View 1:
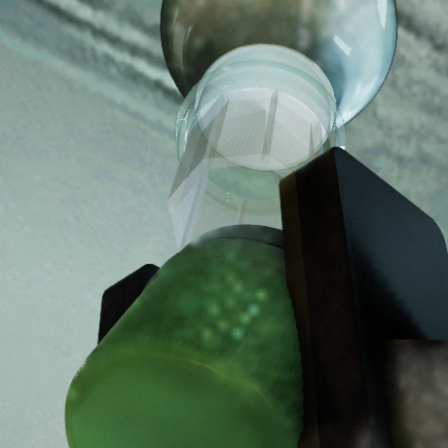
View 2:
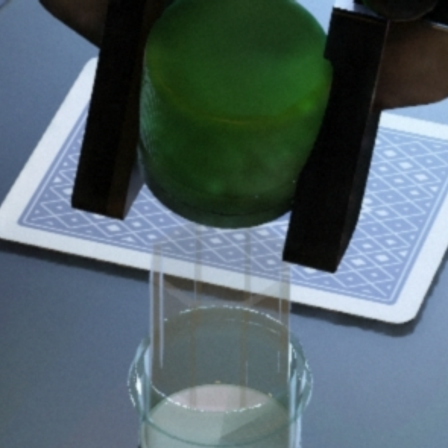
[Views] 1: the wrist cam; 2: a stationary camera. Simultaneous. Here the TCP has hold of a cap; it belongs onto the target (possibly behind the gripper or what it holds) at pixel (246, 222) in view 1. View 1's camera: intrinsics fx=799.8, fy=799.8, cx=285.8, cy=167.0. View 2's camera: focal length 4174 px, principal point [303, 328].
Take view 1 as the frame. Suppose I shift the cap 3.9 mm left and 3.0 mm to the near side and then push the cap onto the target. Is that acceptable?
No. Tilt the cap's rear end 15° right and 4° to the far side, pivoting on its leading end. Then make that move, and slide it straight on.
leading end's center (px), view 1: [264, 320]
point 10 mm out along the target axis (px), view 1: [238, 269]
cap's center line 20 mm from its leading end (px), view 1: [194, 441]
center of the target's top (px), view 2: [221, 261]
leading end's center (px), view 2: [227, 155]
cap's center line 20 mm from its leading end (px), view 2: [238, 65]
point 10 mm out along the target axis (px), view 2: [221, 205]
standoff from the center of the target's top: 14.8 mm
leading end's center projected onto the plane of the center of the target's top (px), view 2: [227, 239]
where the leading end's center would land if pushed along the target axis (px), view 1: [273, 245]
